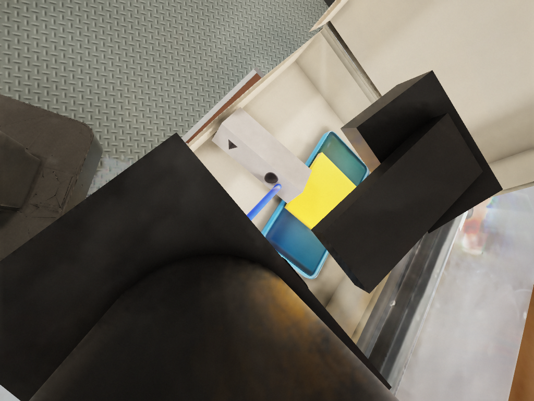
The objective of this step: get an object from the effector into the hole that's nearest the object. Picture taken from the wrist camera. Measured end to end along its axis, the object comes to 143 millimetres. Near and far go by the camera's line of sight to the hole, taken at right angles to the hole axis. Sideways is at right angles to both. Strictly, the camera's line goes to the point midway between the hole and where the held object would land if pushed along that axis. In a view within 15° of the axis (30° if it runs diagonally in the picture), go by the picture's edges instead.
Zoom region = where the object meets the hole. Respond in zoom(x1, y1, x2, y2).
zoom(240, 140, 340, 240)
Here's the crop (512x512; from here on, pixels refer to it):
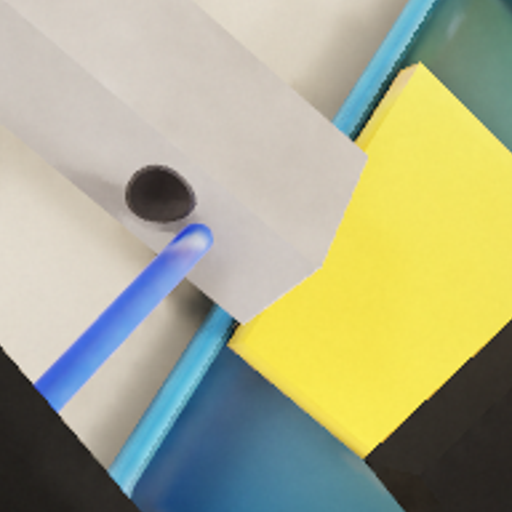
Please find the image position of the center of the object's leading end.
(201, 231)
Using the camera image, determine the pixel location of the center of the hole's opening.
(158, 196)
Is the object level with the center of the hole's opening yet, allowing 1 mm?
Yes
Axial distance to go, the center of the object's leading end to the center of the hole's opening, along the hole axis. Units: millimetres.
0.5 mm
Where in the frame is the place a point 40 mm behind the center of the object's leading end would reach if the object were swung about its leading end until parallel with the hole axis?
(117, 385)
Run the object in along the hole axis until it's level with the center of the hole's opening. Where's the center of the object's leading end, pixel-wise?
(202, 230)
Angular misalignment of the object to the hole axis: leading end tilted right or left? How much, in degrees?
Right, 11 degrees
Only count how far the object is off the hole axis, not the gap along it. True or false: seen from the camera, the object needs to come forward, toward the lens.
True
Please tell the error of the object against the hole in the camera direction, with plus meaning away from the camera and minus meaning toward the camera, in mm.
+1.7 mm
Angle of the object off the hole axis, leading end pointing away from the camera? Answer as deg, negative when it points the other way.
-5
